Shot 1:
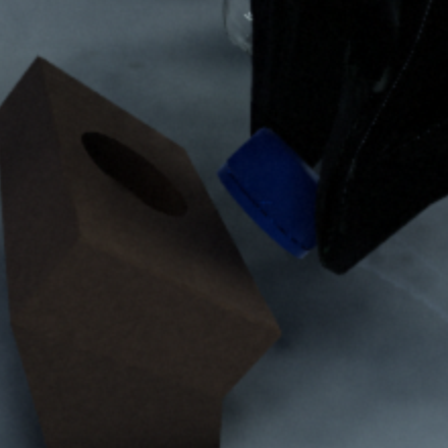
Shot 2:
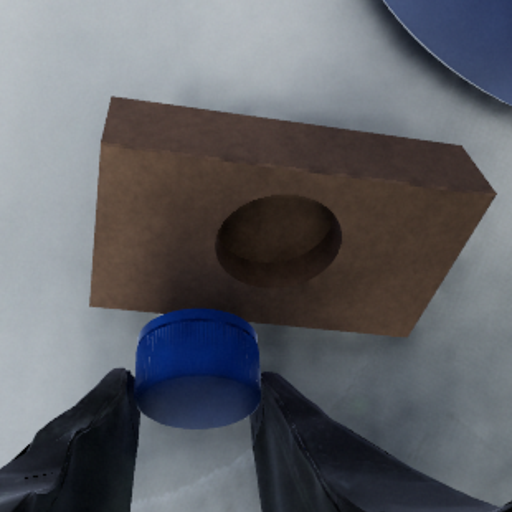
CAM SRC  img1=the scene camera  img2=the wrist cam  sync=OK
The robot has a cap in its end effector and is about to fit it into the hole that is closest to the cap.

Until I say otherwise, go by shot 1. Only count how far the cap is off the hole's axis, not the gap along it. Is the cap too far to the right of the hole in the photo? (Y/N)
Y
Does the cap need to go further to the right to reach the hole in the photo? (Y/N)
N
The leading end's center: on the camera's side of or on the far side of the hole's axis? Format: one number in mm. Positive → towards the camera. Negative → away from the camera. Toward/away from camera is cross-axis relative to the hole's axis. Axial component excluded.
+1.4
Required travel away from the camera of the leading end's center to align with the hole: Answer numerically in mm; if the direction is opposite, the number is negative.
+1.4
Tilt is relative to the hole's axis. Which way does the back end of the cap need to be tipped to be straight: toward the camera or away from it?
The back end needs to be tipped toward the camera.
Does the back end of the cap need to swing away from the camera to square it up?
No
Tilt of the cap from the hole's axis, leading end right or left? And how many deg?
5° left
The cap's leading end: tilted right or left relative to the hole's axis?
Left
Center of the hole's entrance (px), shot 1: (136,173)
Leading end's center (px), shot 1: (260,213)
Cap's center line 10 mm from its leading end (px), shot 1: (290,185)
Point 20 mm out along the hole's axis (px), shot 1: (188,109)
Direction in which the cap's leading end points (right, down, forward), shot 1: [-0.72, 0.68, 0.11]
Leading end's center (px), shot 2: (197,342)
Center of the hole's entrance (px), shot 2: (278,244)
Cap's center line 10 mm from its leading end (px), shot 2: (198,381)
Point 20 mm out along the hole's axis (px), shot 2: (290,309)
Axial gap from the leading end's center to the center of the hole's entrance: 12.3 mm
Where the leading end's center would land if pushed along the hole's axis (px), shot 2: (196,304)
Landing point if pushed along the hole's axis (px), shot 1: (228,250)
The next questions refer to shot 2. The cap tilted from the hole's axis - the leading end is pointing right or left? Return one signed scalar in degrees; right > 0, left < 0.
+1
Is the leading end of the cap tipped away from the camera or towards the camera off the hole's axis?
Towards
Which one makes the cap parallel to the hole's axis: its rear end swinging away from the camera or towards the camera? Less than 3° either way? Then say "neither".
Towards
